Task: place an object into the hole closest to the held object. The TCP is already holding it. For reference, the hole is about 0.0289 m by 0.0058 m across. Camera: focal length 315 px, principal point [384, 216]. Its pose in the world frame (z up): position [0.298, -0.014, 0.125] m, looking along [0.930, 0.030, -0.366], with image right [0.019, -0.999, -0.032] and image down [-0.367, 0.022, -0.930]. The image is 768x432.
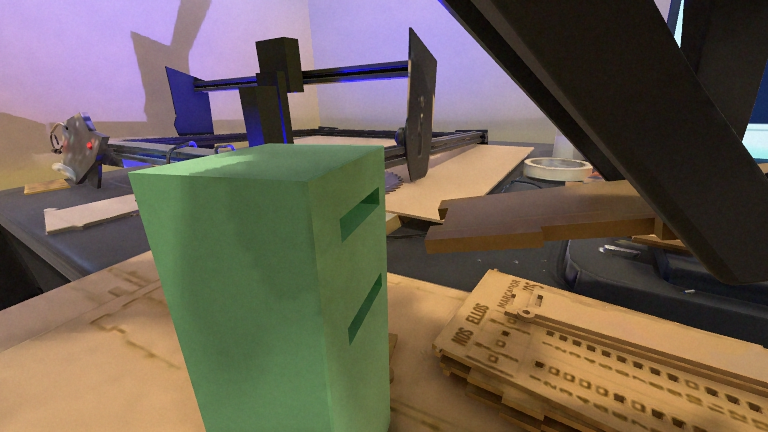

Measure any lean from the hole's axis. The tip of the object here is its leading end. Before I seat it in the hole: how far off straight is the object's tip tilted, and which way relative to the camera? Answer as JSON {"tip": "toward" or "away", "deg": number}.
{"tip": "away", "deg": 5}

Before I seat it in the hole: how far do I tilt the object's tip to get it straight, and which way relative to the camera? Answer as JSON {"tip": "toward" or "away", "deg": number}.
{"tip": "toward", "deg": 5}

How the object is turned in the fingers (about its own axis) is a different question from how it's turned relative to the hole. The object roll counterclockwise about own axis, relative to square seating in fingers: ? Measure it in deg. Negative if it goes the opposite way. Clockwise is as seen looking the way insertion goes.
-1

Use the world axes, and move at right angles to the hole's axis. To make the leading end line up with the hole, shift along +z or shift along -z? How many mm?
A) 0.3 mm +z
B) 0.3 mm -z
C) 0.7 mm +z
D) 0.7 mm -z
D

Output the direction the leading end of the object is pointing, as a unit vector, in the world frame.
[0.26, 0.95, -0.19]

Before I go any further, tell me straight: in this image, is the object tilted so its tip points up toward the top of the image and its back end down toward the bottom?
No

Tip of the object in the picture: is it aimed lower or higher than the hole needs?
lower

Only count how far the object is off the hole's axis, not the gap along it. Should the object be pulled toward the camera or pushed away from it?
pushed

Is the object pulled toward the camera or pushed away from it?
pulled

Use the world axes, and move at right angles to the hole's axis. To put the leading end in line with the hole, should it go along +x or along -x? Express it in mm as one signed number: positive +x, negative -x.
5.7

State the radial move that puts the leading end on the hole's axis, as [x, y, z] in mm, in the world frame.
[5.7, -1.5, -0.7]
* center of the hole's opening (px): [362, 210]
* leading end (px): [435, 222]
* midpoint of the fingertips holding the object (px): [720, 233]
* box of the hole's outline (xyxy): [339, 186, 379, 244]
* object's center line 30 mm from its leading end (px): [590, 208]
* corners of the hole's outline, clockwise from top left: [339, 219], [379, 186], [379, 204], [341, 244]
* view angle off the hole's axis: 70°
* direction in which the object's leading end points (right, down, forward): [-0.93, 0.10, 0.34]
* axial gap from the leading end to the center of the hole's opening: 19.3 mm
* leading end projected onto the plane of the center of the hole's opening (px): [354, 216]
